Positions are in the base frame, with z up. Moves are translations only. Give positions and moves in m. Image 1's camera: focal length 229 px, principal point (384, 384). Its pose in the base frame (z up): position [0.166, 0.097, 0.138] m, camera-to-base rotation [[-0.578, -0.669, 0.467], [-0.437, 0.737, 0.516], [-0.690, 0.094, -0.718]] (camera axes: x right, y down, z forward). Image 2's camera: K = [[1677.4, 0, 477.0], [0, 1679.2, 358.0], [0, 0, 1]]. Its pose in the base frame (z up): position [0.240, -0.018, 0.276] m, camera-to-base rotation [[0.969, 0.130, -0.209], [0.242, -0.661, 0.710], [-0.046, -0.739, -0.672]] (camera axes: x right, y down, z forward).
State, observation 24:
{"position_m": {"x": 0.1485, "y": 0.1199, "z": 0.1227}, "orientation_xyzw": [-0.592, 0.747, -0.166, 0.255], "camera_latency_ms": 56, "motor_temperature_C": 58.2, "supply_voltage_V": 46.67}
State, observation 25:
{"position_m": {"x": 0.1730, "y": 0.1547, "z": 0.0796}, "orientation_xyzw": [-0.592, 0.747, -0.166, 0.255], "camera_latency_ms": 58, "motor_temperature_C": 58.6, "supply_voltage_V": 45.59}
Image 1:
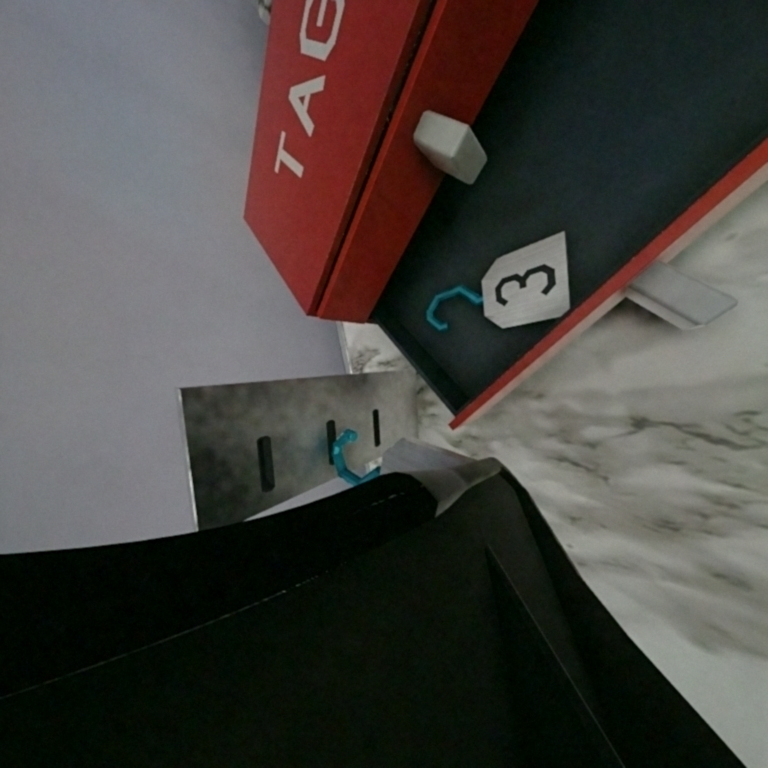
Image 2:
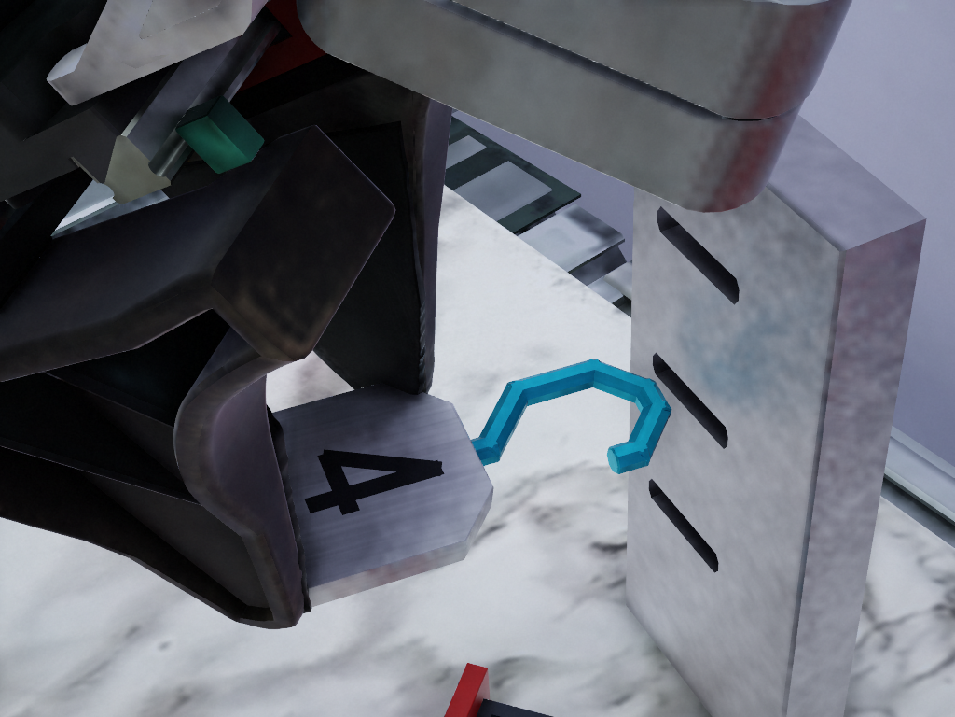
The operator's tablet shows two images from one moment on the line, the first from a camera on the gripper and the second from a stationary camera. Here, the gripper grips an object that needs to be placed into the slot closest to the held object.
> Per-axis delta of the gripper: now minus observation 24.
{"x": 0.0245, "y": 0.0348, "z": -0.0431}
